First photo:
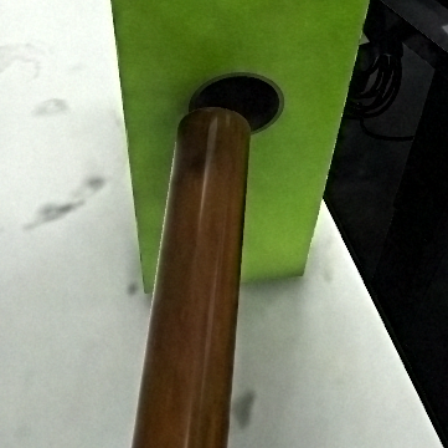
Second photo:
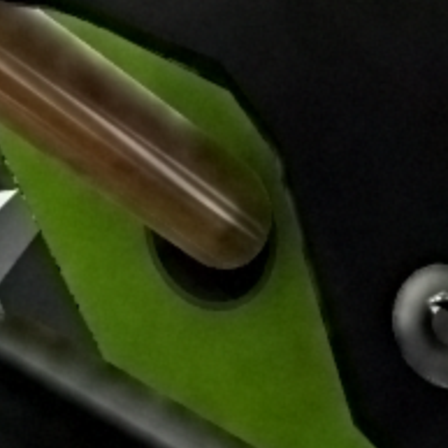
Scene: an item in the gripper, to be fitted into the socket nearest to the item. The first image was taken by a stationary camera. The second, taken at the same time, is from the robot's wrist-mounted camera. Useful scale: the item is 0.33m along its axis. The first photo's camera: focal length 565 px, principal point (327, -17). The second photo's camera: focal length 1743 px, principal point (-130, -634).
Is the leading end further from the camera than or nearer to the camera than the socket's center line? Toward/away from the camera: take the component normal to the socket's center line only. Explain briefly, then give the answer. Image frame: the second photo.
The second photo: leading end at (226, 215), socket at (209, 229)
The first photo: leading end at (215, 121), socket at (237, 106)
Let g be the gap along the axis, d the offset away from the second photo's camera, and s the offset downward in the second photo
s ≈ -2.4 mm
In the second photo it looks -2.6 mm out along the axis: 0.37 g + 0.93 d + 0.01 s = -2.6
In the first photo it looks 2.6 mm out along the axis: 0.77 g + 0.42 d - 0.48 s = 2.6
Solving: g = 4.3 mm, d = -4.5 mm
So: nearer
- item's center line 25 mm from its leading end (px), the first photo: (202, 235)
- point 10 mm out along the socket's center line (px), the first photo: (239, 142)
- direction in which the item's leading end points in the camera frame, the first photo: [-0.04, -0.73, 0.68]
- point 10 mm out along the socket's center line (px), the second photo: (185, 227)
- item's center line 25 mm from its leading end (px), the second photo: (165, 170)
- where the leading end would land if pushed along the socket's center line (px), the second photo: (236, 216)
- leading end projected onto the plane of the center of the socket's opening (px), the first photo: (215, 105)
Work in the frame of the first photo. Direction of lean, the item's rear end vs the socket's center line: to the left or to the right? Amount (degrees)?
7 degrees left
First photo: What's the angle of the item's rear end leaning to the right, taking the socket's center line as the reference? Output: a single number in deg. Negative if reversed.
-7
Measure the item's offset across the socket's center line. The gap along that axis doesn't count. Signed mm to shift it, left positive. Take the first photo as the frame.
-5.0 mm
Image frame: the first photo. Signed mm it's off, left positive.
5.0 mm
